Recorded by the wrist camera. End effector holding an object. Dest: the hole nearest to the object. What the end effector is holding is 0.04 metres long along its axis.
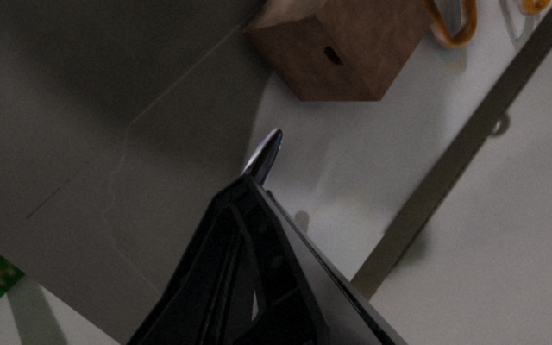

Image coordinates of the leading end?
[277, 130]

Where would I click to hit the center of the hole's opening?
[332, 56]

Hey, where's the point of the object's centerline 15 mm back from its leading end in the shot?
[257, 168]

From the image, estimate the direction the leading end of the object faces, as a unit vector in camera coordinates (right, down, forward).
[0.41, -0.80, 0.43]

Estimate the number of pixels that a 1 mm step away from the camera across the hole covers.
1.5

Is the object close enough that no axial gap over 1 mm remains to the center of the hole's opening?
No

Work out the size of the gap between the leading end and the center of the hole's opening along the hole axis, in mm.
33.6 mm

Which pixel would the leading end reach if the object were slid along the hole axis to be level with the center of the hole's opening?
[333, 53]

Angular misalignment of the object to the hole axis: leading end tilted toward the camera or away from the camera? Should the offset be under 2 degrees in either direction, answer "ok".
Away

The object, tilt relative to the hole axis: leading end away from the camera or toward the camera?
Away

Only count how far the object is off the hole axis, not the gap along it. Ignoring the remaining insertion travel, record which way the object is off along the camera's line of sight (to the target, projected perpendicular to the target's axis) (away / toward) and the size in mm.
Toward, 1.9 mm

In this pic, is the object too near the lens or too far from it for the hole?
Too near

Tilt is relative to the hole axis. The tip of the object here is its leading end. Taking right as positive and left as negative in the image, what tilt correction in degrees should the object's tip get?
7°

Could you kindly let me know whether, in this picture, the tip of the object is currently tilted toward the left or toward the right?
The tip is tilted toward the left.

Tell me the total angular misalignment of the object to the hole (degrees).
13 degrees
